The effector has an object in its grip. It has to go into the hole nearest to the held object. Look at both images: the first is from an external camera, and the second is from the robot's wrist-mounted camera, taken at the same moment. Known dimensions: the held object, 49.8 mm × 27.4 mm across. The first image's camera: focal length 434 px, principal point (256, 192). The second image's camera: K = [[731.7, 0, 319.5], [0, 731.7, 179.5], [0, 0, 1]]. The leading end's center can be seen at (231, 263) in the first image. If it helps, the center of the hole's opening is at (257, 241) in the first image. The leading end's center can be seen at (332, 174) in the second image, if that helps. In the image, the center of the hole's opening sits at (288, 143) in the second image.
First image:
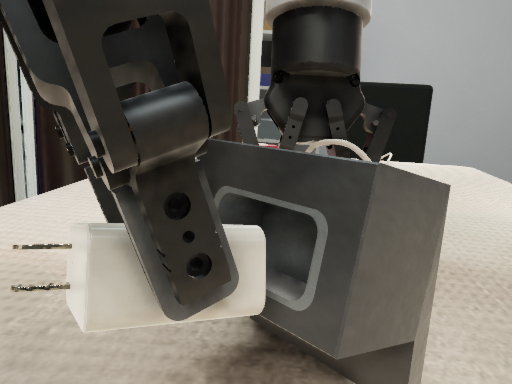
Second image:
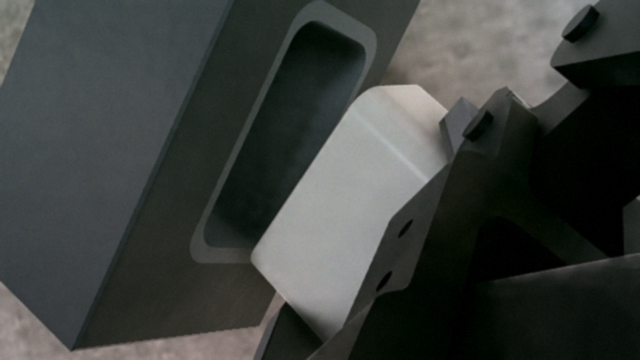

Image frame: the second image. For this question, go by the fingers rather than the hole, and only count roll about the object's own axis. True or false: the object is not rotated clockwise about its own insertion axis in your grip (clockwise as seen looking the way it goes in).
True
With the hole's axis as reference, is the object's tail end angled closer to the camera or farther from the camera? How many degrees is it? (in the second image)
Farther, 9°
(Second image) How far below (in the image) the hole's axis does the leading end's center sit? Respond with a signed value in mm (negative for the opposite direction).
0.7
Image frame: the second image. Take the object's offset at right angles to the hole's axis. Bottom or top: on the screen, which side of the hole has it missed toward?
bottom
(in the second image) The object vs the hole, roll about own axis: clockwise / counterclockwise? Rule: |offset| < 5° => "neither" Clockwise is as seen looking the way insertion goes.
Counterclockwise
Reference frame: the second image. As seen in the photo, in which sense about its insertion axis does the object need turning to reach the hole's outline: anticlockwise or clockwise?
clockwise
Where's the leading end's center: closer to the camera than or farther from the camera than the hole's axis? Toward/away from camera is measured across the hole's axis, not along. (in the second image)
Farther
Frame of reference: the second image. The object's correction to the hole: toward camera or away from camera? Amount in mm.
Toward camera, 9.2 mm.
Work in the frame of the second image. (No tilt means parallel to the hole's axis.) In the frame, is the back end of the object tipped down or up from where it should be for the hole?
down
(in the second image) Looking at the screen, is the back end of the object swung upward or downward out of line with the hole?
downward
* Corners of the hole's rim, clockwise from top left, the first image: (222, 190), (321, 217), (301, 306), (207, 259)
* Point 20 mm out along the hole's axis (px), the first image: (213, 238)
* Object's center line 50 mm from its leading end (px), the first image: (77, 269)
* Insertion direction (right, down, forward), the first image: [0.72, 0.12, 0.68]
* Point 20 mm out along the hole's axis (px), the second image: (360, 186)
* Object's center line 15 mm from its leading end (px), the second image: (380, 221)
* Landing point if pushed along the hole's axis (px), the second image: (306, 158)
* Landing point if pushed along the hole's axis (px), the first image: (248, 264)
